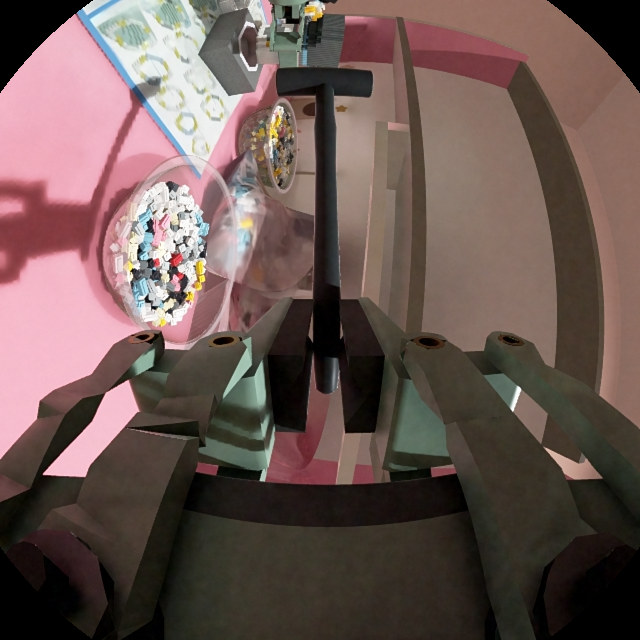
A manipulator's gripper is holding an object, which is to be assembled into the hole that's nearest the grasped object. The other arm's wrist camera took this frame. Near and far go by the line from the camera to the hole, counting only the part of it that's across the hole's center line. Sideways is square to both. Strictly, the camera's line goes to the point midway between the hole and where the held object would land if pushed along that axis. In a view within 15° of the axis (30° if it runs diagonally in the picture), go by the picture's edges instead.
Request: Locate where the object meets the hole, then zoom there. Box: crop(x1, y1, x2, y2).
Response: crop(210, 0, 350, 140)
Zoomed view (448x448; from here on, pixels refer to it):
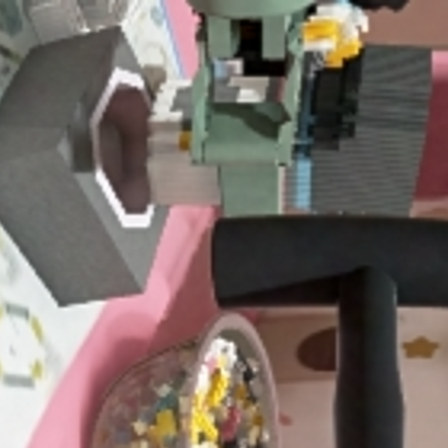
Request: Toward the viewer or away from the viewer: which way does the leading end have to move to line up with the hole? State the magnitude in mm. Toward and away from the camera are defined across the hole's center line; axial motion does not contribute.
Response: Hard to tell from this view: somewhere between 13.0 mm toward and 2.0 mm away. I'd look again from closer, or from another side.
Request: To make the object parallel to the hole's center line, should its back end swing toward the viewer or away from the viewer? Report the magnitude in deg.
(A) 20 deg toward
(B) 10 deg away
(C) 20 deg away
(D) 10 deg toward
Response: D
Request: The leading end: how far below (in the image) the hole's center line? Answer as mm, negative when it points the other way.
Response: 0.4
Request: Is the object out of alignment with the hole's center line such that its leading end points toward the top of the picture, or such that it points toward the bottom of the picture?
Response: up
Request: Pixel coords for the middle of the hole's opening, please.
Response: (131, 148)
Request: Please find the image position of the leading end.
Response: (160, 144)
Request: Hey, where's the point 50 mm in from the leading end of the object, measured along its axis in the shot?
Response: (283, 143)
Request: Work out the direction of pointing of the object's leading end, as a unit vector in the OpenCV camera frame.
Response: [-1.00, -0.04, -0.08]
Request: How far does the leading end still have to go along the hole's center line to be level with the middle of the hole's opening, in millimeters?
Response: 12.3 mm
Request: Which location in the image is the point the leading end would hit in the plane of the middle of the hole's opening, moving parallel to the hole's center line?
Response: (132, 149)
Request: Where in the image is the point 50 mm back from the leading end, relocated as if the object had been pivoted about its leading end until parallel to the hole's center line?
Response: (279, 129)
